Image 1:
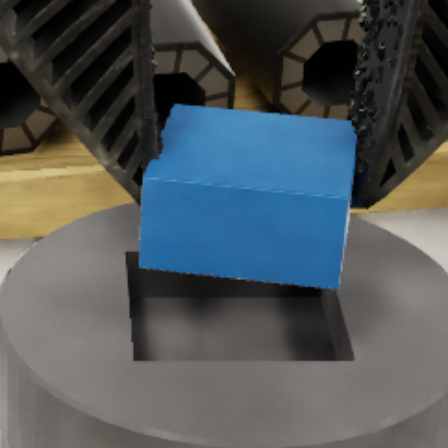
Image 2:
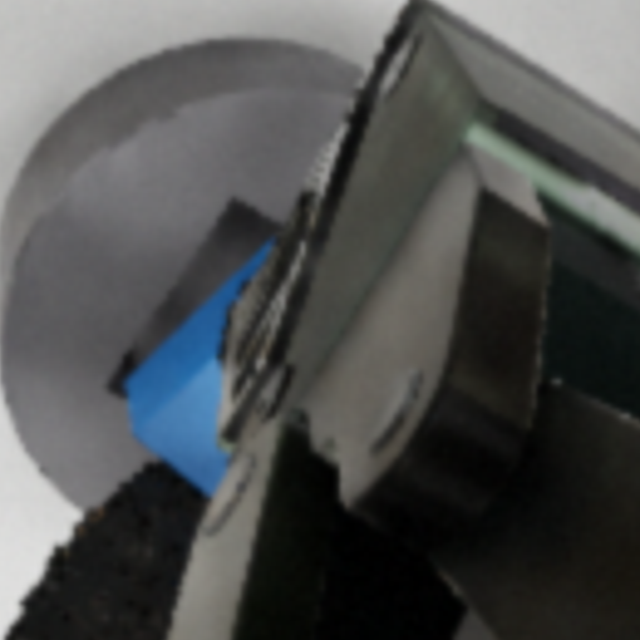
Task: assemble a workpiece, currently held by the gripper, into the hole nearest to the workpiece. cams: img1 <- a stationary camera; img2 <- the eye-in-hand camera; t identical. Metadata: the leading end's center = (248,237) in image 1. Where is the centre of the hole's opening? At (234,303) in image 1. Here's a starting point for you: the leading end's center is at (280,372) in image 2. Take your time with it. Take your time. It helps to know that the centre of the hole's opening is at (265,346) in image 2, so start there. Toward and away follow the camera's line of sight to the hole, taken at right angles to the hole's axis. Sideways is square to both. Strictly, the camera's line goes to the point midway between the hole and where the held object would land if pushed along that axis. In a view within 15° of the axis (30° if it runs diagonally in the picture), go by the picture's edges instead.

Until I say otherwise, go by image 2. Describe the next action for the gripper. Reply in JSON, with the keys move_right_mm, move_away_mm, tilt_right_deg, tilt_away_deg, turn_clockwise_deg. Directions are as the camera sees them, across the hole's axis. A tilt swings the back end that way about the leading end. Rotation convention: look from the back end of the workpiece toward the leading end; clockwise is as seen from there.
{"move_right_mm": -0.5, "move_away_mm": 1.5, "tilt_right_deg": 1, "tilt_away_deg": 3, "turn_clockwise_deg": -12}
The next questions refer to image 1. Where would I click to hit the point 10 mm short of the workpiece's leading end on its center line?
(254,162)
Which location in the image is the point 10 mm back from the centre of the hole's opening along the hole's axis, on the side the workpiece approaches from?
(239,234)
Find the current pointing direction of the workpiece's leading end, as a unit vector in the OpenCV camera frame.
[-0.03, 0.85, 0.53]
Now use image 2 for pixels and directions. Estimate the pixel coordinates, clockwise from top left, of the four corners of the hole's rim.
(232,197), (424,305), (294,479), (104,388)
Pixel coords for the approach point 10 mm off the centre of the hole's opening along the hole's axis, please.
(282,389)
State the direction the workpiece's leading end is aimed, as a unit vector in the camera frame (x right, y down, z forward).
[-0.10, -0.43, 0.90]
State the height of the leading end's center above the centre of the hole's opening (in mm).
9 mm
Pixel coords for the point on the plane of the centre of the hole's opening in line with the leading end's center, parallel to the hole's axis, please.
(264,334)
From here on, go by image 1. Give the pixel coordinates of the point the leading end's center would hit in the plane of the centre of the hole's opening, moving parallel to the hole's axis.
(244,299)
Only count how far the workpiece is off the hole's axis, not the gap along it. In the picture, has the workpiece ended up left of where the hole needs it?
No
